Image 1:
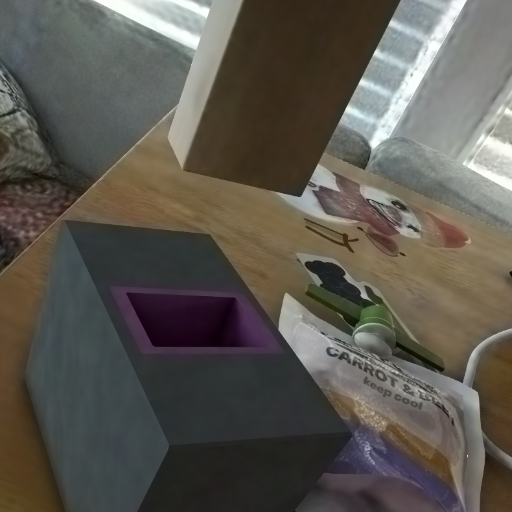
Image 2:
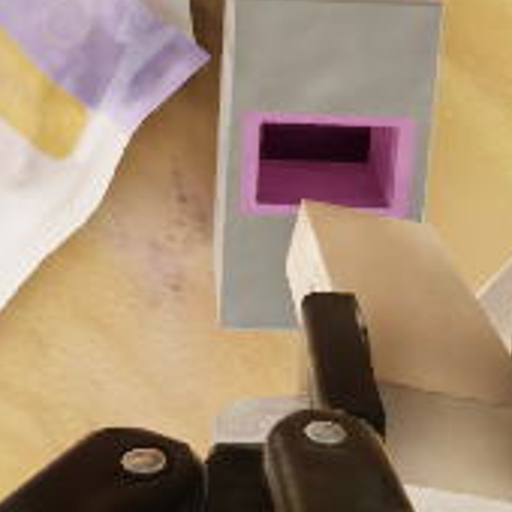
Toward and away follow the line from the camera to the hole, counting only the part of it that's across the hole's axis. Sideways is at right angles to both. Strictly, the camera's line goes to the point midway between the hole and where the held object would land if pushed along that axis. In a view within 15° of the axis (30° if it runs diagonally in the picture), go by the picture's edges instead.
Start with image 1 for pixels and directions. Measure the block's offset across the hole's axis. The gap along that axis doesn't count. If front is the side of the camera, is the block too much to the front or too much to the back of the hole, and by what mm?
Too much to the back, 3.3 mm.
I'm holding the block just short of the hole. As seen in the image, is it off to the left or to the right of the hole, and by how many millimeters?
To the left, 5.6 mm
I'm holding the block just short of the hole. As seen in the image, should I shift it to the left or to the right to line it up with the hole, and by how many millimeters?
To the right, 5.6 mm
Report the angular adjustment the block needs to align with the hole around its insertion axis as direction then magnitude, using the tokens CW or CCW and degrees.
CCW 10
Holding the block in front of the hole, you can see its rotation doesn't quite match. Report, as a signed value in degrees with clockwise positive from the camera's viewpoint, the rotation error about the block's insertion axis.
+10 degrees
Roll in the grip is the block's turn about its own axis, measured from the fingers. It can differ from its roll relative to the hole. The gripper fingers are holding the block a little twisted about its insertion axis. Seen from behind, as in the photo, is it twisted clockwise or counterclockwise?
Clockwise
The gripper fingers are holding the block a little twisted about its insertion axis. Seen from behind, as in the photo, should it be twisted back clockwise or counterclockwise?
Counterclockwise
